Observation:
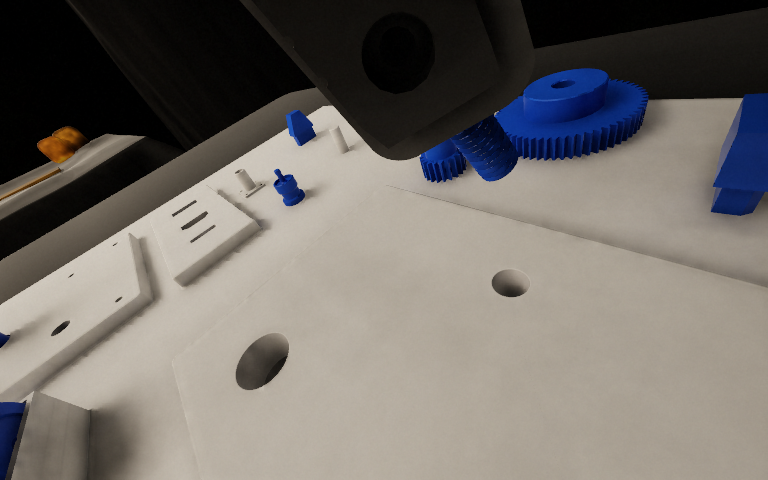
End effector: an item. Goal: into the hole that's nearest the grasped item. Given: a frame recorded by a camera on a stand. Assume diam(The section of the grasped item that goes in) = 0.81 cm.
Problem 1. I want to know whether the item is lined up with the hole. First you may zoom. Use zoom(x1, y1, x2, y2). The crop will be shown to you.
zoom(380, 60, 640, 320)
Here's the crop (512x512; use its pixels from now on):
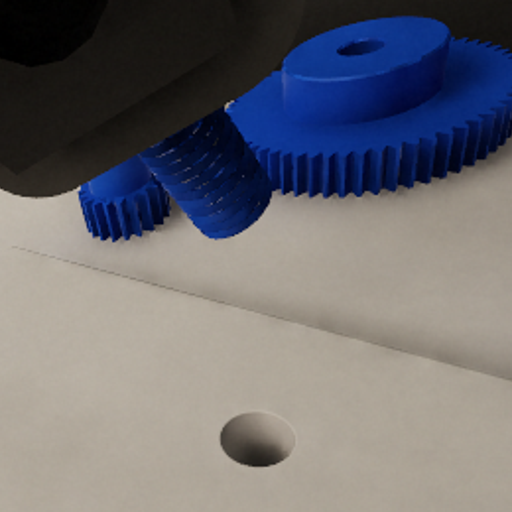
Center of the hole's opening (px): (256, 437)
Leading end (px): (233, 205)
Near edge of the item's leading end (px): (239, 234)
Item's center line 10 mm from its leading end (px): (185, 140)
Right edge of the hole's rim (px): (294, 436)
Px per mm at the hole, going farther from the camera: 6.0
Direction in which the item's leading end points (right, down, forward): [0.67, 0.44, 0.59]
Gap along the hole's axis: 3.28 cm
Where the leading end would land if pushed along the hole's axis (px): (252, 412)

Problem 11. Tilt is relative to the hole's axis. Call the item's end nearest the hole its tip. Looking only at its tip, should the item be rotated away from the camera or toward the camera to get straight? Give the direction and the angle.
Toward the camera, 14.9°

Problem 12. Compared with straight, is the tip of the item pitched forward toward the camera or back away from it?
The tip is pitched back away from the camera.

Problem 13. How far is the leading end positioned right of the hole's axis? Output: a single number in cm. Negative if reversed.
-0.03

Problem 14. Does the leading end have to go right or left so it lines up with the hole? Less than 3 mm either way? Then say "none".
none

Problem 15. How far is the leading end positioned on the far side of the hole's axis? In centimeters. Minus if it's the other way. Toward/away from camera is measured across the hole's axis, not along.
0.43

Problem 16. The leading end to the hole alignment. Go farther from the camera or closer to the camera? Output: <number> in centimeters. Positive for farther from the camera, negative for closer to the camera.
-0.43

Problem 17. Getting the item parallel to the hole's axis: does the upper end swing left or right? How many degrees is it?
Right, 20.5 degrees

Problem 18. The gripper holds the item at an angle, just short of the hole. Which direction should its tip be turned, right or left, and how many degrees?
Left, 20.5 degrees
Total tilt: 25.2 degrees
